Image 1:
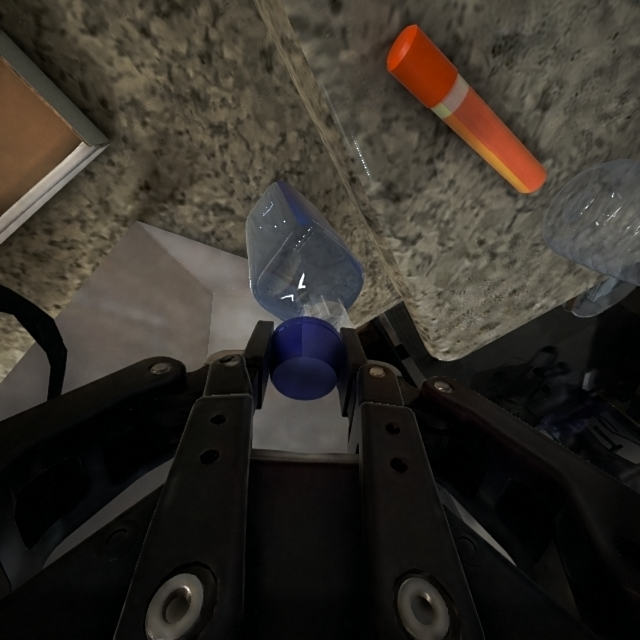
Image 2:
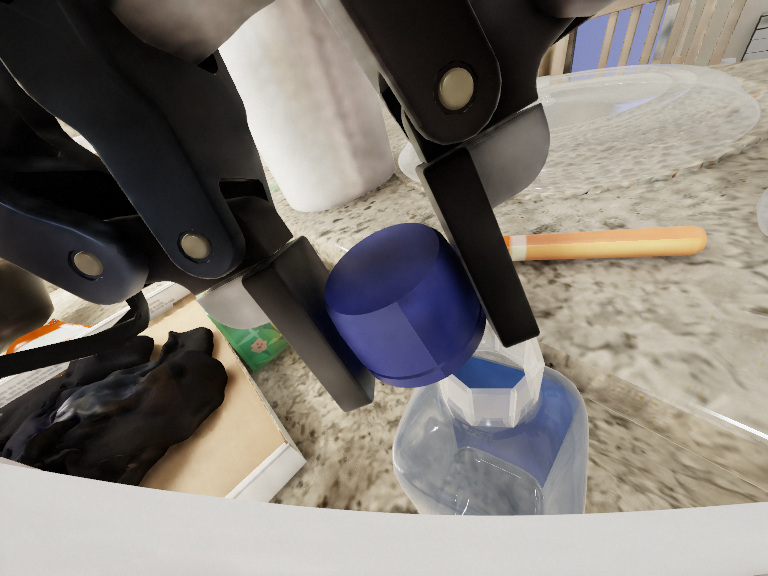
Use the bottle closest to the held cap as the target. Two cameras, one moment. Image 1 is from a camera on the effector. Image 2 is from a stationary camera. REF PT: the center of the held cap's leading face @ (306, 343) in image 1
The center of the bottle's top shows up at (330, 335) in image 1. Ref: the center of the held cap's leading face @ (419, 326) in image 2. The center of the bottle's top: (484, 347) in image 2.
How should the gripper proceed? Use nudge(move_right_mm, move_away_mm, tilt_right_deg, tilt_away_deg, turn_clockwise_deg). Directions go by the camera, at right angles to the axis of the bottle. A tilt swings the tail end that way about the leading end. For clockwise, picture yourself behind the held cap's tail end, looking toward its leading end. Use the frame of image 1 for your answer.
nudge(12.0, 8.6, 11, 5, 0)

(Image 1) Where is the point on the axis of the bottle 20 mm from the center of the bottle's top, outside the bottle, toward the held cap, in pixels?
(341, 364)

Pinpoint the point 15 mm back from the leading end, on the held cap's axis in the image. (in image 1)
(305, 368)

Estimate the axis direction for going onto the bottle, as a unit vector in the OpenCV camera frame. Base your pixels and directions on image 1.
[-0.22, -0.61, 0.76]

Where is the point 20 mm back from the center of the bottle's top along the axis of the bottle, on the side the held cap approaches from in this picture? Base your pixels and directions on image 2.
(482, 288)

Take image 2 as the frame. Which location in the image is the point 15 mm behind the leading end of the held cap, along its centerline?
(392, 286)

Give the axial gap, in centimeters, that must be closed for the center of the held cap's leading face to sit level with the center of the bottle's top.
0.90 cm

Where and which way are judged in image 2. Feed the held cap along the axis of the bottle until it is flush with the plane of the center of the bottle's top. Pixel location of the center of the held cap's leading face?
(425, 348)

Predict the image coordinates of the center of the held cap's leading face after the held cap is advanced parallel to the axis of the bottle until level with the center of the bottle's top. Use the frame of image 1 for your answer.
(302, 330)

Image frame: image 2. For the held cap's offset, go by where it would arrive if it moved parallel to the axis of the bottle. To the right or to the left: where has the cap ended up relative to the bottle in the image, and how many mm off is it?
To the left, 14.7 mm

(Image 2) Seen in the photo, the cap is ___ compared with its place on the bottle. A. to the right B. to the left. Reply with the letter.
B
